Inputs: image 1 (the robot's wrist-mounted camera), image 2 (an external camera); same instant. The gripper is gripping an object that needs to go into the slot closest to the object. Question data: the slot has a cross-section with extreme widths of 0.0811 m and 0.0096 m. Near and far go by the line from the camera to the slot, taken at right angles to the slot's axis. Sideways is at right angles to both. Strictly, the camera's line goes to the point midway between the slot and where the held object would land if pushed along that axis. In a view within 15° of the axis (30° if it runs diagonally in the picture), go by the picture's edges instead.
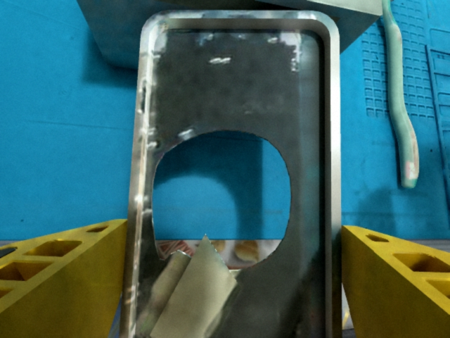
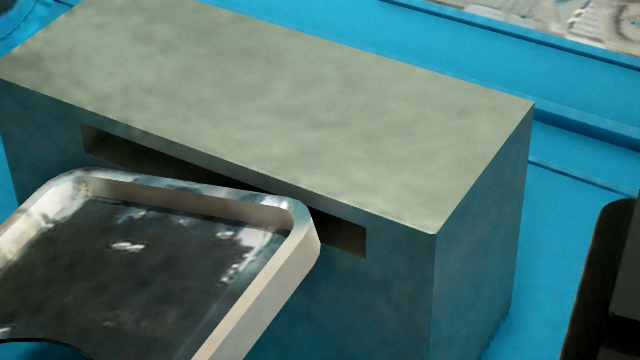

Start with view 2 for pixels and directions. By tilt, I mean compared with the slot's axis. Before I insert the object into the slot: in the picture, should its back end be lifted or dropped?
Lifted
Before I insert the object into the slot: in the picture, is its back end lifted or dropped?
Dropped
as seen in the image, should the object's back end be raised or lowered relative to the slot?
it should be raised.
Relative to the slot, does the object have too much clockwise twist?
No.
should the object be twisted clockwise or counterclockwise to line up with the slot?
clockwise
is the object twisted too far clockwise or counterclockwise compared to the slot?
counterclockwise
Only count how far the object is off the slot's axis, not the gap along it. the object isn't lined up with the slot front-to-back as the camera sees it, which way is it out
back, away from the camera
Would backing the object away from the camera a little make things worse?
Yes
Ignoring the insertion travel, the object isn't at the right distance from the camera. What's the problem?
It's too far from the camera.
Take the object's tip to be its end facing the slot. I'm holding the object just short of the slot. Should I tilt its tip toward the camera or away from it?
Away from the camera.
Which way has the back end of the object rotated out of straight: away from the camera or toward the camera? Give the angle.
Away from the camera, 2.7°
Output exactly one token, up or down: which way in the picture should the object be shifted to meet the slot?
down
